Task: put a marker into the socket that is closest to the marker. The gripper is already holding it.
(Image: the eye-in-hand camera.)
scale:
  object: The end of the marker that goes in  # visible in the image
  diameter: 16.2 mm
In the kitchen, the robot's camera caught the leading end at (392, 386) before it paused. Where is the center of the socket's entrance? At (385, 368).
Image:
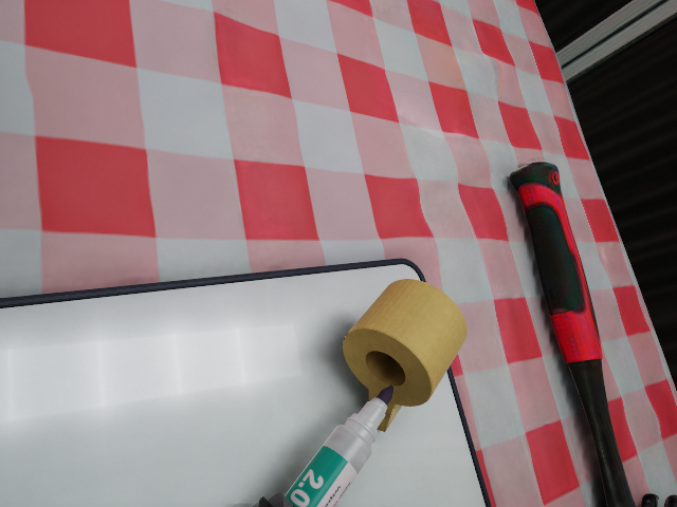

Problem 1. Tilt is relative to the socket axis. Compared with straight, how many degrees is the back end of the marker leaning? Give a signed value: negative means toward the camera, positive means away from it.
+9°
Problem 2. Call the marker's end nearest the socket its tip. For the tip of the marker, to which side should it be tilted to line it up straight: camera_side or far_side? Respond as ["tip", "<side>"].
["tip", "far_side"]
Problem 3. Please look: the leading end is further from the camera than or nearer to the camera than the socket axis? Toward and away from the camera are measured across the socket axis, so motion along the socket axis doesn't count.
Further
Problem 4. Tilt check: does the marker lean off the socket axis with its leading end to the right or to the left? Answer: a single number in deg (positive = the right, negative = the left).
1
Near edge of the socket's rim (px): (392, 357)
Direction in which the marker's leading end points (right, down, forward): [0.59, -0.62, 0.51]
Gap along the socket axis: 2 mm
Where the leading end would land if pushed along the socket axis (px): (395, 382)
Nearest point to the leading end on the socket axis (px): (382, 372)
